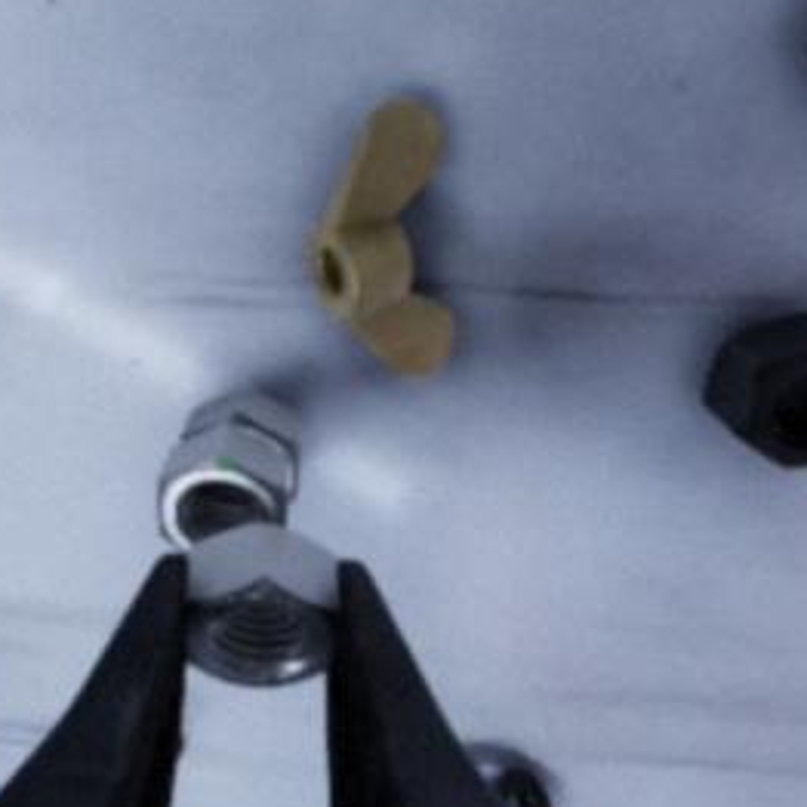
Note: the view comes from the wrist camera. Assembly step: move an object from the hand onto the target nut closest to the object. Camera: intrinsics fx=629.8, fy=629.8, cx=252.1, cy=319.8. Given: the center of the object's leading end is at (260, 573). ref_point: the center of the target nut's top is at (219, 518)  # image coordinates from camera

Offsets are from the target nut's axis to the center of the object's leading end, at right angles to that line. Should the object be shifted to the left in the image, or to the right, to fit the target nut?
It should be shifted to the left.

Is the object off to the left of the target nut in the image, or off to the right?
It's off to the right.

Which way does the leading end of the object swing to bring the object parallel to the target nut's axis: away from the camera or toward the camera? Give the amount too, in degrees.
away, 6°

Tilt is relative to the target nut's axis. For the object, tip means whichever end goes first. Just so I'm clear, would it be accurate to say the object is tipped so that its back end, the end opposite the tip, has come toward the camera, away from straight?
No

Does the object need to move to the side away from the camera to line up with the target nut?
Yes

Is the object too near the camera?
Yes

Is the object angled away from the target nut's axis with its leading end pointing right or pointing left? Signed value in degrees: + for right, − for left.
-6

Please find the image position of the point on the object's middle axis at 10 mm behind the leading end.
(259, 631)

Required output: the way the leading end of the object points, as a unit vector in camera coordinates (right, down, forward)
[0.03, -0.51, 0.86]

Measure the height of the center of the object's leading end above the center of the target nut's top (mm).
12.3 mm

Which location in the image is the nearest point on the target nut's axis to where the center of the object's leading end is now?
(207, 570)

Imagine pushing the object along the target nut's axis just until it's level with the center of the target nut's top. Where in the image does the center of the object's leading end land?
(268, 521)
